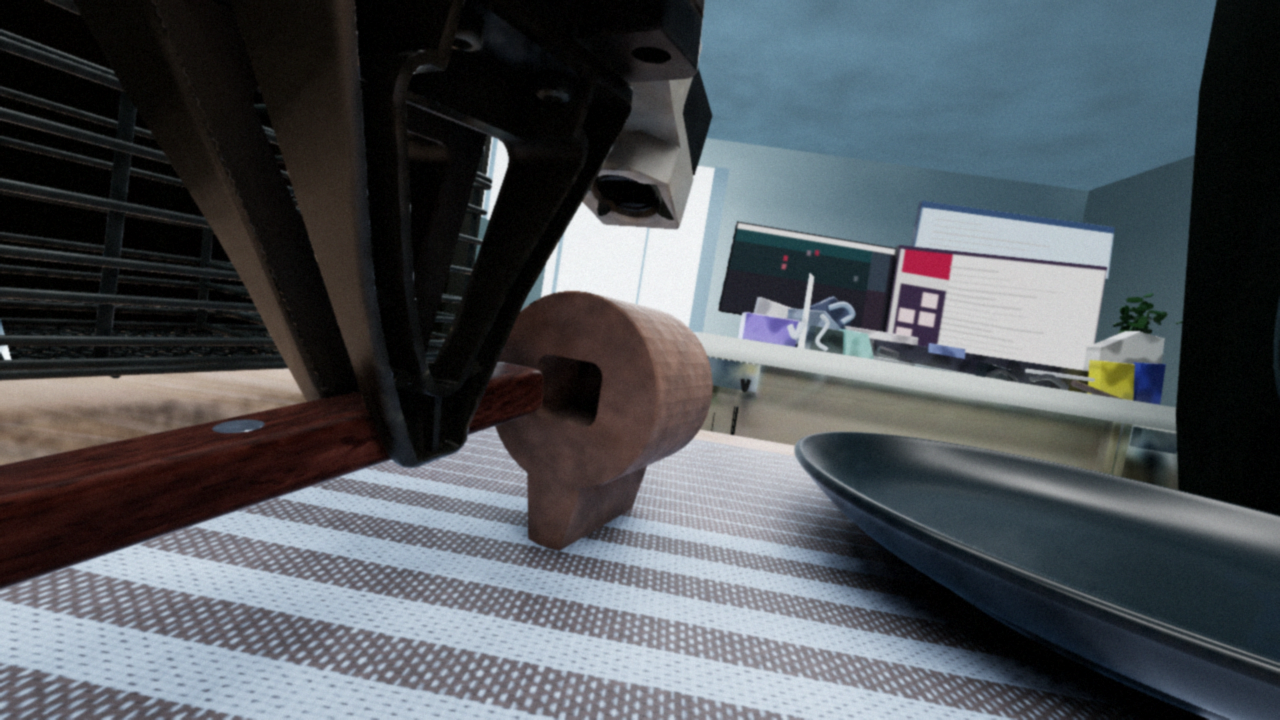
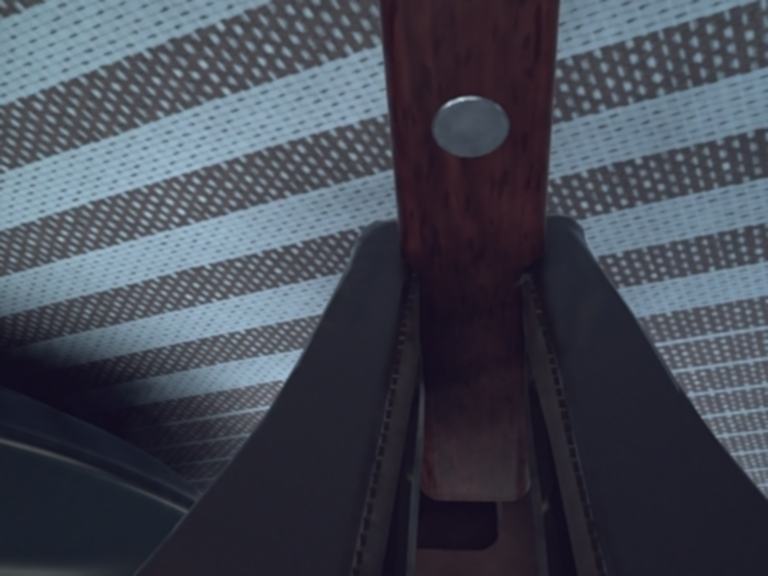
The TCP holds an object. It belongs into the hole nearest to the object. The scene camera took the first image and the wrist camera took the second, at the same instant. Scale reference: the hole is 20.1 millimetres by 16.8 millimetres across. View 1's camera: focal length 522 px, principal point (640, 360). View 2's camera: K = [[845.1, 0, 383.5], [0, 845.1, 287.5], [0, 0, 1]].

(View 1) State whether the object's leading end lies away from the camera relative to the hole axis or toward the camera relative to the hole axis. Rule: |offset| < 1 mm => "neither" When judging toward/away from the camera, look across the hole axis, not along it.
away

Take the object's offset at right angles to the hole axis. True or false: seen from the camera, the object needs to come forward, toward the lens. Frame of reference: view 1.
True

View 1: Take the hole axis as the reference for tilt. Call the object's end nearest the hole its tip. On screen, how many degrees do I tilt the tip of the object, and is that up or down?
8°, down

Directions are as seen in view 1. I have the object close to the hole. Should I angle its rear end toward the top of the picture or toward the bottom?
Top

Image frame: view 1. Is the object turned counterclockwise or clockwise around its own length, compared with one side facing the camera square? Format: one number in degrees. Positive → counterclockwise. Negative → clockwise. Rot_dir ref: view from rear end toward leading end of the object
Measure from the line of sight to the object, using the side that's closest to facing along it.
-22

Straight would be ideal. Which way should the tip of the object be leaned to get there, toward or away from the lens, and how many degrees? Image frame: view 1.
Away from the lens, 2°

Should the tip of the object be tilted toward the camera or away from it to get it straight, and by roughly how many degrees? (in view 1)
Away from the camera, 2°

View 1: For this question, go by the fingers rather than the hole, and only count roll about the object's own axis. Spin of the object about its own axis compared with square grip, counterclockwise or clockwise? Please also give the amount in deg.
0°

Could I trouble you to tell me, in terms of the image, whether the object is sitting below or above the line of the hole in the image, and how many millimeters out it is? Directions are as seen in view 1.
Above, 2 mm

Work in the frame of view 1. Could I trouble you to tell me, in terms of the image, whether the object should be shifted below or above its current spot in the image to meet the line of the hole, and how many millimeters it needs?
Below, 2 mm

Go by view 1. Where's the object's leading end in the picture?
(522, 385)

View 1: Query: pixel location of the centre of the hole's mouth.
(565, 390)

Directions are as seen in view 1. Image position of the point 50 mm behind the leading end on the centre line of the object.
(327, 438)

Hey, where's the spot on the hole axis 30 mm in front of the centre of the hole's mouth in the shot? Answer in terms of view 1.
(487, 396)

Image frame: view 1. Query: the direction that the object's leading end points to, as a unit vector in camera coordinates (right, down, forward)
[0.43, -0.13, 0.89]

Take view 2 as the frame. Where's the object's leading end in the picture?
(474, 470)

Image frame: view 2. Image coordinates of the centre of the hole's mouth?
(432, 491)

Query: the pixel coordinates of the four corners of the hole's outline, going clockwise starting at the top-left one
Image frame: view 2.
(368, 436), (500, 438), (502, 551), (360, 546)

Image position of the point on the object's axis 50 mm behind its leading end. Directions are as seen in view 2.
(471, 201)

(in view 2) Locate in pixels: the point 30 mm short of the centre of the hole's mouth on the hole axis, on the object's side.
(421, 404)

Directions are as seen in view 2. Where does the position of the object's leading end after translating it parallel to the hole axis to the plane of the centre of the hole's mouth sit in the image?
(474, 495)

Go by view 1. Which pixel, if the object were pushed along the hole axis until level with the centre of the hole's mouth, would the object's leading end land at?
(546, 383)
